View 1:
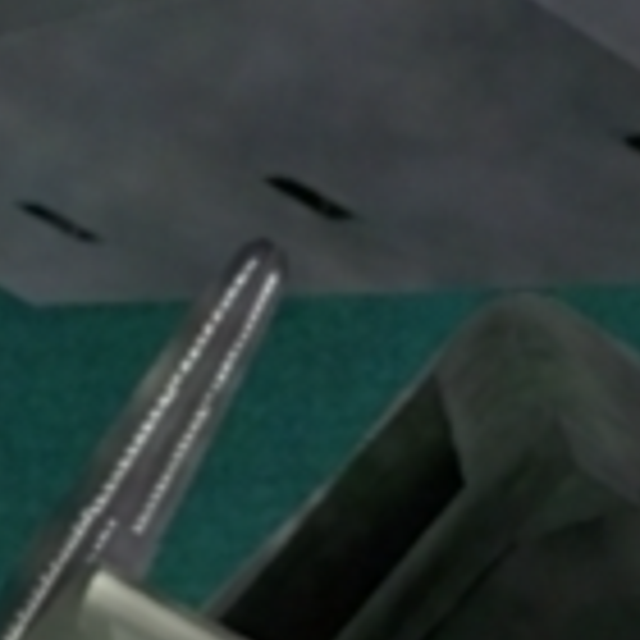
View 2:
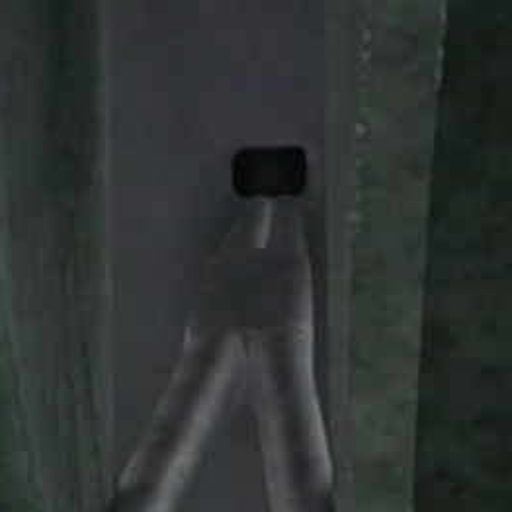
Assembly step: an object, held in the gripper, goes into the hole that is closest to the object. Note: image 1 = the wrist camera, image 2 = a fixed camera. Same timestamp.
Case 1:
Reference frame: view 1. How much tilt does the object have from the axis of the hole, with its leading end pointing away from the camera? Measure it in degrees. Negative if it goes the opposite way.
-8
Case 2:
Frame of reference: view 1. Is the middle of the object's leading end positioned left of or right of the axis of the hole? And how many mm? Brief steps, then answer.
Leading end at [273, 244], hole at [309, 198]
Gap along the axis ≈ 3.1 mm
Pushed straight in, it lands at [293, 199]
Its miss has a component of 14.0 px left
Scale that way ≈ 16.12 px/mm
Offset = 14.0 / 16.12 = 0.9 mm
Answer: 0.9 mm left
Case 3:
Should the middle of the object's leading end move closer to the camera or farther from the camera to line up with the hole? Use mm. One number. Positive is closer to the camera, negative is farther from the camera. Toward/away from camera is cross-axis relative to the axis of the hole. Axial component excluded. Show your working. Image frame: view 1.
Leading end at [273, 244], hole at [309, 198]
Gap along the axis ≈ 3.1 mm
Pushed straight in, it lands at [293, 199]
Its miss has a component of 7.8 px farther from the camera
Scale that way ≈ 3.98 px/mm
Offset = 7.8 / 3.98 = 2.0 mm
Answer: 2.0
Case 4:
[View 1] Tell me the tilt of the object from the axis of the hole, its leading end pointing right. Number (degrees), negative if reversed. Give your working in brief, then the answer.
Leading end at [273, 244]
20 mm back along its center line: [109, 520]
If it were straight, that would be at [145, 536]
The difference has a component of 39.6 px left
At about 16.14 px/mm, that's 39.6 / 16.14 = 2.5 mm
Its tail end leans asin(2.5 / 20) = 7° that way, so its leading end points right
Answer: 7
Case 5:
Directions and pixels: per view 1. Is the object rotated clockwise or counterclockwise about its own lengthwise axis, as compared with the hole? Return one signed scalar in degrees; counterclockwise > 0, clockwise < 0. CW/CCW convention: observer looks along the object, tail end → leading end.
0
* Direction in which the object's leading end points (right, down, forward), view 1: [0.51, -0.86, -0.03]
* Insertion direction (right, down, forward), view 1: [0.40, -0.91, 0.10]
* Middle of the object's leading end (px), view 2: [272, 208]
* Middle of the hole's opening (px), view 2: [271, 176]
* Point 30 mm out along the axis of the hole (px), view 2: [278, 200]
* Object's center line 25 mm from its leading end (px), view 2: [255, 304]
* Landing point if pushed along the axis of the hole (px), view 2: [271, 206]
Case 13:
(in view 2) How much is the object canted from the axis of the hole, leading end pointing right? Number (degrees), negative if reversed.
3
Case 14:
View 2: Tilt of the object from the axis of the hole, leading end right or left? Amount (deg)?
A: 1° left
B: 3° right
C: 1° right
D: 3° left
B
